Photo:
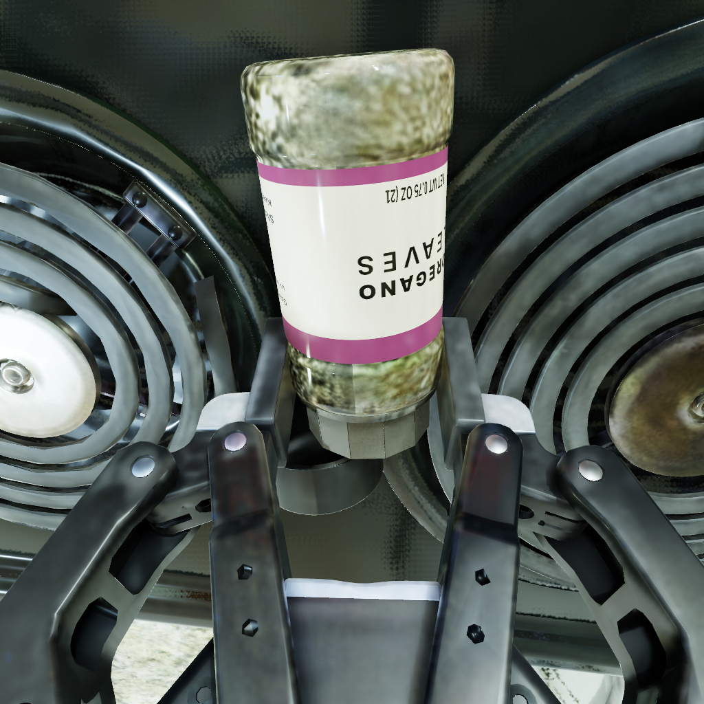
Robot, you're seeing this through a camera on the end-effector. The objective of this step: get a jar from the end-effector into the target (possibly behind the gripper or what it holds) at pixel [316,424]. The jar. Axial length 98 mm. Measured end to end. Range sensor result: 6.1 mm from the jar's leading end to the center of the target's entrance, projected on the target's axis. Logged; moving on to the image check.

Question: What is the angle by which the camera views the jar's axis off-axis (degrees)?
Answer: 50°

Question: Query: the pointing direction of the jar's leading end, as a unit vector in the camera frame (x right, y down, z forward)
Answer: [0.07, 0.84, 0.53]

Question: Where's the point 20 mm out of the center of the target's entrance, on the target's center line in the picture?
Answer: [309, 373]

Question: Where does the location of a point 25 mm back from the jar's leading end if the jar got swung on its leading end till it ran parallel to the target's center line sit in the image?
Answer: [364, 347]

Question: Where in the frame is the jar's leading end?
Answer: [369, 417]

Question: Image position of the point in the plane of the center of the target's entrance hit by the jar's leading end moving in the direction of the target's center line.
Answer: [370, 432]

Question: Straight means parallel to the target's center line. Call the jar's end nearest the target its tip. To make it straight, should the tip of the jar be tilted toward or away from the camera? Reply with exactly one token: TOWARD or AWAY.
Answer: TOWARD

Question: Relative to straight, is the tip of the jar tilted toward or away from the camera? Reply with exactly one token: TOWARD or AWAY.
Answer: AWAY

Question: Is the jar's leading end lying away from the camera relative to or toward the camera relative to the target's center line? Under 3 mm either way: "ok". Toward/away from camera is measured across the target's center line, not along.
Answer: Toward

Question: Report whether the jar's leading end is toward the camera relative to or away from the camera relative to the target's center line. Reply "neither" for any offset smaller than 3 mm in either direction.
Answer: Toward
